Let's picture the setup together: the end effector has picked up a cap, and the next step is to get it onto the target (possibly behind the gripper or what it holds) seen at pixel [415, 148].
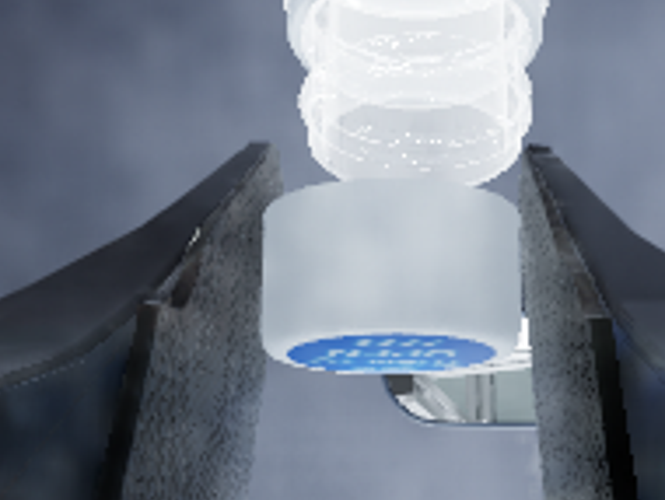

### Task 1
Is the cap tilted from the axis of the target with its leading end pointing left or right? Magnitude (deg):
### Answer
0 degrees
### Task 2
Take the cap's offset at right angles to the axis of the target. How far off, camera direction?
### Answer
9.1 mm too far from the camera.
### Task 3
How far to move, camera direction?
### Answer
9.1 mm toward the camera.
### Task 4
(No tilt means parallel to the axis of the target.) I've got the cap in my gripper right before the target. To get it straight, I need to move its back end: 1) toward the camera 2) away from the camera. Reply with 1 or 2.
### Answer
1
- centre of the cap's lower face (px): (392, 220)
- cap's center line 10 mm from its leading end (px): (392, 300)
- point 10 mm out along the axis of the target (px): (416, 225)
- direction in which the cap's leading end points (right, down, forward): [-0.02, -0.94, 0.34]
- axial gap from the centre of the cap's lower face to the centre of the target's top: 4.9 mm
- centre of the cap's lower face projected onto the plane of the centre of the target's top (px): (392, 184)
